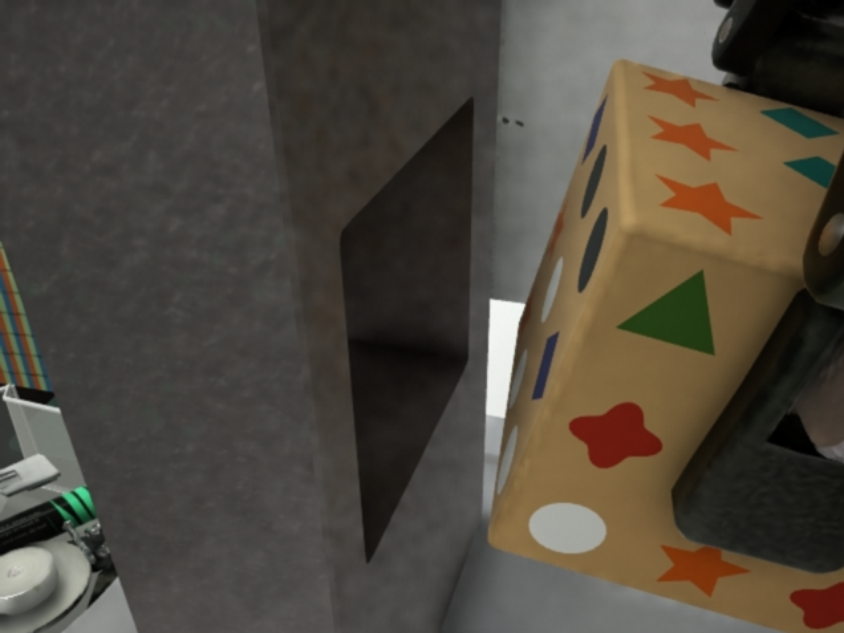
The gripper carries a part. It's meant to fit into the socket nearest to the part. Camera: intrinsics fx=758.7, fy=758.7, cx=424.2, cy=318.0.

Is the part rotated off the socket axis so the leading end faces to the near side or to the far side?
near side

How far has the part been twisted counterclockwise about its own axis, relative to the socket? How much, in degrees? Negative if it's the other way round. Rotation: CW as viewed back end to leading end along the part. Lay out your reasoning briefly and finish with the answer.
Across its leading end, its midline runs from (503, 417) to (617, 118)
Matched to the socket, that would run from (502, 421) to (617, 115)
So it's rolled about 2° counterclockwise
So: 2

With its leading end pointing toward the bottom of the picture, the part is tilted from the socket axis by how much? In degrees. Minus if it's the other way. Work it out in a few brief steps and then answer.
Leading end at (552, 289)
30 mm back along its center line: (738, 342)
If it were straight, that would be at (757, 321)
The difference has a component of 23.2 px toward the bottom of the picture
At about 6.66 px/mm, that's 23.2 / 6.66 = 3.5 mm
Its back end leans asin(3.5 / 30) = 7° that way, so its leading end points toward the top of the picture
So: -7

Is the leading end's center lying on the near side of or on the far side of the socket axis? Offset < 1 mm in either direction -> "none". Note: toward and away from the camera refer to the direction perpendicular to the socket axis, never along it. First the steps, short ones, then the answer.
Leading end at (552, 289), socket at (423, 317)
Gap along the axis ≈ 20.7 mm
Pushed straight in, it lands at (426, 270)
Its miss has a component of 4.2 px to the near side
Scale that way ≈ 1.7 px/mm
Offset = 4.2 / 1.7 = 2.5 mm
So: near side

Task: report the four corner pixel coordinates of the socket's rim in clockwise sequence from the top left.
(474, 93), (468, 361), (366, 568), (338, 233)

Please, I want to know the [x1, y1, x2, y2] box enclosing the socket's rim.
[338, 93, 474, 568]

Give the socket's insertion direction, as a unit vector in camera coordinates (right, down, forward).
[-0.95, -0.16, 0.28]

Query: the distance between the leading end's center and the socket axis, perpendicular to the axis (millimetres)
8.0 mm
